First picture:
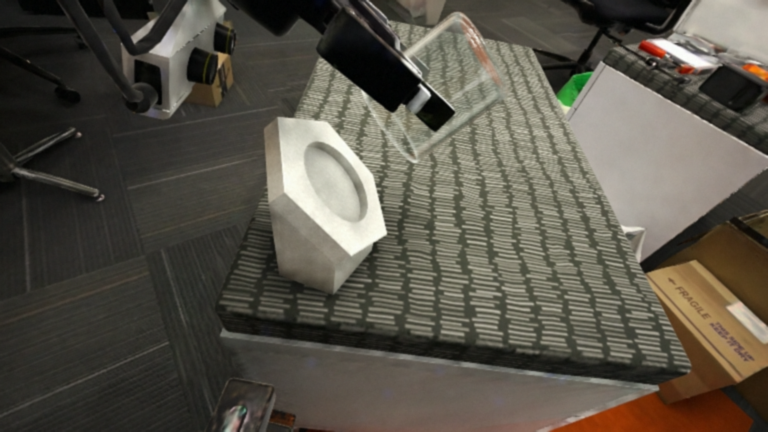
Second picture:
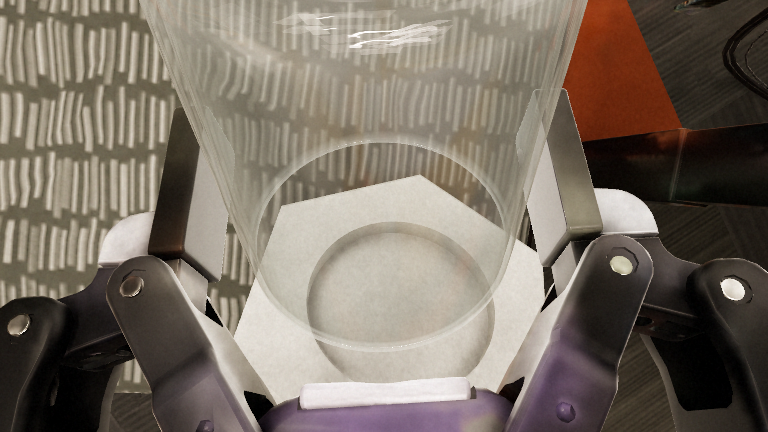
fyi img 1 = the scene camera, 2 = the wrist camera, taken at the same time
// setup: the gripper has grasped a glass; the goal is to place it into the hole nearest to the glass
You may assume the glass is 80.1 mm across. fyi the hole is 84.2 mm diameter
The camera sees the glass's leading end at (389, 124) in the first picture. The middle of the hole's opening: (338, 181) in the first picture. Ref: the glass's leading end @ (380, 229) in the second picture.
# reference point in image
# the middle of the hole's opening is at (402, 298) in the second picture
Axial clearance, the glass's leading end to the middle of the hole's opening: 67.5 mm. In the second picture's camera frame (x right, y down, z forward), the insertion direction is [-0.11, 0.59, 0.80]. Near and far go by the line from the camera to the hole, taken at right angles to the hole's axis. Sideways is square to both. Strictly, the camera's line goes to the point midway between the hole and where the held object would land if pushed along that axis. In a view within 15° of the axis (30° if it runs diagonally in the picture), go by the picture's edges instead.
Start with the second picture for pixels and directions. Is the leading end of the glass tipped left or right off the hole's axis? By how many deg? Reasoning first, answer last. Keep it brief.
Leading end at (380, 229)
50 mm back along its center line: (373, 102)
If it were straight, that would be at (403, 106)
The difference has a component of 29.7 px left
At about 4.35 px/mm, that's 29.7 / 4.35 = 6.8 mm
Its tail end leans asin(6.8 / 50) = 8° that way, so its leading end points right
Answer: 8 degrees right
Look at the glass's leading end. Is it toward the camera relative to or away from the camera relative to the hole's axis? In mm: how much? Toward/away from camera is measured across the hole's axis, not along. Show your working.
The second picture: leading end at (380, 229), hole at (402, 298)
The first picture: leading end at (389, 124), hole at (338, 181)
Let g be the gap along the axis, d the offset away from the second picture's camera, and s the offset to the right in the second picture
s ≈ -14.2 mm
In the second picture it looks 18.2 mm out along the axis: 0.46 g + 0.88 d + 0.06 s = 18.2
In the first picture it looks 63.8 mm out along the axis: 0.87 g + 0.12 d - 0.48 s = 63.8
Solving: g = 67.4 mm, d = -13.6 mm
Answer: 13.6 mm toward
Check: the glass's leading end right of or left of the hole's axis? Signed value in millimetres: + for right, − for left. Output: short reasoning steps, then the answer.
Leading end at (380, 229), hole at (402, 298)
Gap along the axis ≈ 67.5 mm
Pushed straight in, it lands at (363, 317)
Its miss has a component of 32.5 px left
Scale that way ≈ 2.29 px/mm
Offset = 32.5 / 2.29 = 14.2 mm
Answer: -14.2
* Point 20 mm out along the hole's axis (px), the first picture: (354, 170)
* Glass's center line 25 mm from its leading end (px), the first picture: (413, 106)
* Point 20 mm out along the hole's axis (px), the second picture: (409, 277)
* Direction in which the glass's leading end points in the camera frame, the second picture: [0.02, 0.60, 0.80]
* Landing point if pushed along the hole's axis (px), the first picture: (333, 163)
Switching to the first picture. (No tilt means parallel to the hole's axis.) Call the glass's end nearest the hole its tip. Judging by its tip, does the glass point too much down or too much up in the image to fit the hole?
down
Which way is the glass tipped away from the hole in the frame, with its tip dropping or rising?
dropping
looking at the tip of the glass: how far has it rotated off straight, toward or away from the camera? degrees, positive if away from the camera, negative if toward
-7°
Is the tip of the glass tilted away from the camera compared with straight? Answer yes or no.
no
